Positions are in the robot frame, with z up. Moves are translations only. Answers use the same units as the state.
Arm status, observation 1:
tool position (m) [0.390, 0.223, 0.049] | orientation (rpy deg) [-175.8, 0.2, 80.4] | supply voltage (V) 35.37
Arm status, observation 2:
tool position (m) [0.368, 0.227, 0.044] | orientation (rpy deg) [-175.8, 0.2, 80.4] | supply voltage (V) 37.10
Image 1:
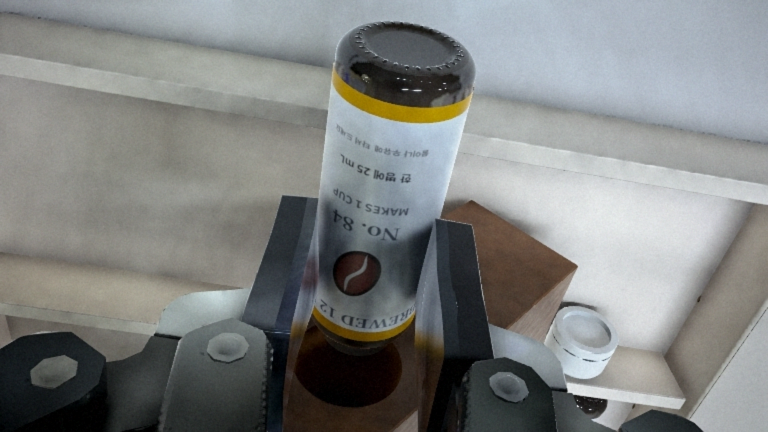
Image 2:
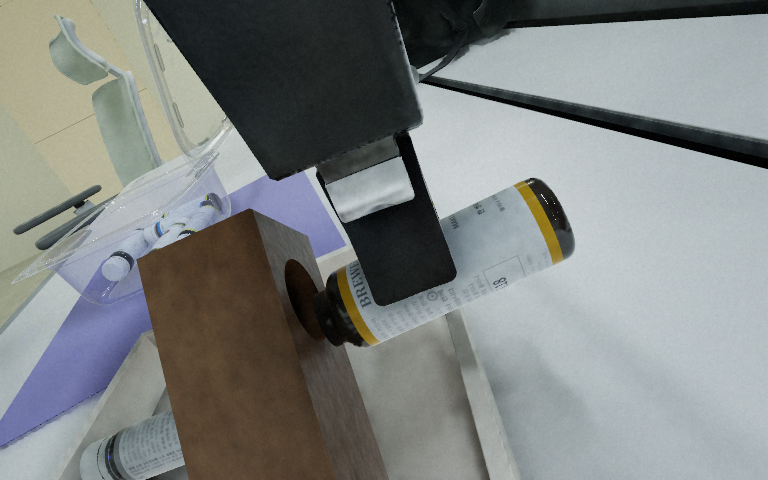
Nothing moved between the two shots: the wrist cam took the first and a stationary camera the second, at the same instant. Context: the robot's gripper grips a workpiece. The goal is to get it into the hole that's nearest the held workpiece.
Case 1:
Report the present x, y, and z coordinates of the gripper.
[0.368, 0.227, 0.044]
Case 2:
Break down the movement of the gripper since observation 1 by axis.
[-0.022, 0.004, -0.005]
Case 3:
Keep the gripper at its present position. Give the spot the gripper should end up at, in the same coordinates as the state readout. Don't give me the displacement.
[0.368, 0.227, 0.044]
